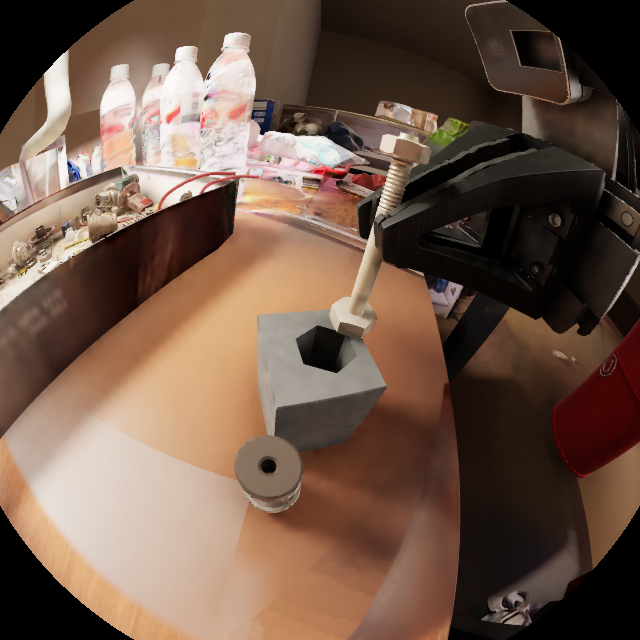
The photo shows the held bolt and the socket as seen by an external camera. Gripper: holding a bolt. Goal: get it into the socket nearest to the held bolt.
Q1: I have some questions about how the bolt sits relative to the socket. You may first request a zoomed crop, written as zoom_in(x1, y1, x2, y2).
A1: zoom_in(240, 200, 510, 470)
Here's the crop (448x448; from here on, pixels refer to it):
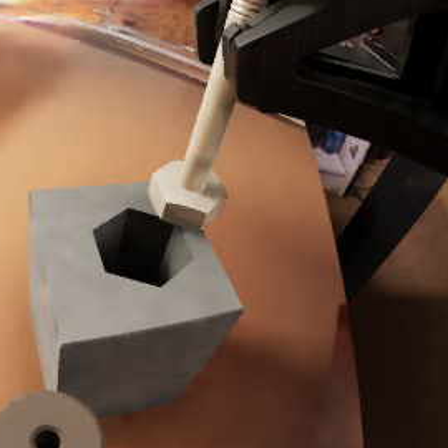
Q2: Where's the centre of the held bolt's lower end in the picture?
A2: [184, 204]
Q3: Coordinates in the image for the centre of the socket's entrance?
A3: [143, 244]
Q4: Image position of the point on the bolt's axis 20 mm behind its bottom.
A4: [209, 130]
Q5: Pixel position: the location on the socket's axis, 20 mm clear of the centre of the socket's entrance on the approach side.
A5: [166, 167]
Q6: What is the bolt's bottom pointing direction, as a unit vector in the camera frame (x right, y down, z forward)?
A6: [-0.17, 0.72, 0.68]
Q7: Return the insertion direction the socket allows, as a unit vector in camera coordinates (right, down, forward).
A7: [-0.17, 0.72, 0.68]
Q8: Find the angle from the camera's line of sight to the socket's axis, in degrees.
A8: 42
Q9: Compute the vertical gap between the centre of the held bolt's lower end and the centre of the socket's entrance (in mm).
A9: 0
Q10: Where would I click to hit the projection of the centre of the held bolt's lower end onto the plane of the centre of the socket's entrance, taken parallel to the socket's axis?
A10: [183, 205]
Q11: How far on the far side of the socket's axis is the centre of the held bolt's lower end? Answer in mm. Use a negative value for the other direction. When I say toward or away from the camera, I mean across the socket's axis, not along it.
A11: +15
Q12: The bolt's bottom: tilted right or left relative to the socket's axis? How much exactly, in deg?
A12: 0°
